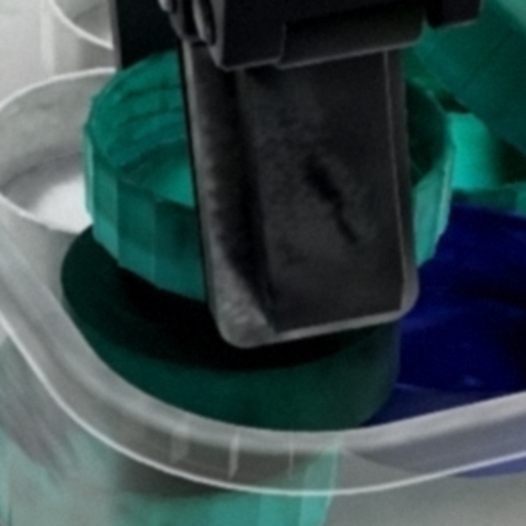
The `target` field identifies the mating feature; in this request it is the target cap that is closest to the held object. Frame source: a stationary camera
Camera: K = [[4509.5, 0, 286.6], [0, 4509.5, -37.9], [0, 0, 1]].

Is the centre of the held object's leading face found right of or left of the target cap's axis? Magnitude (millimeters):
right, 3.5 mm
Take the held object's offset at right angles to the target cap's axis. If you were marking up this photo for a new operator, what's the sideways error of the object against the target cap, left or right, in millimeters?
Right, 3.5 mm
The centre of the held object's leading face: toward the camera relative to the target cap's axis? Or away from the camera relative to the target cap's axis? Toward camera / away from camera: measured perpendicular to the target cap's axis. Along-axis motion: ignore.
away
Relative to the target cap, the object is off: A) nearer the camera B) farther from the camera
B
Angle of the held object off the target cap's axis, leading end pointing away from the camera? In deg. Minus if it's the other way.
-1
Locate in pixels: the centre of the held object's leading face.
(265, 220)
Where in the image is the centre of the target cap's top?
(231, 275)
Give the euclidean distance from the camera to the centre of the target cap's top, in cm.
49.7 cm
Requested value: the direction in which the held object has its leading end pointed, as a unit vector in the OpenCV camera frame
[-0.05, 0.88, 0.47]
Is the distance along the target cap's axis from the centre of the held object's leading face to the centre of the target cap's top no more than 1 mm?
no
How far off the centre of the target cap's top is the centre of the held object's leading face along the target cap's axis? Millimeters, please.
4.1 mm
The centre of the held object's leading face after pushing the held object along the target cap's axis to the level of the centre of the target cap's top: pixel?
(264, 251)
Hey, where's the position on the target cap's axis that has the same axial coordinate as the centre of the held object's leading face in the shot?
(232, 243)
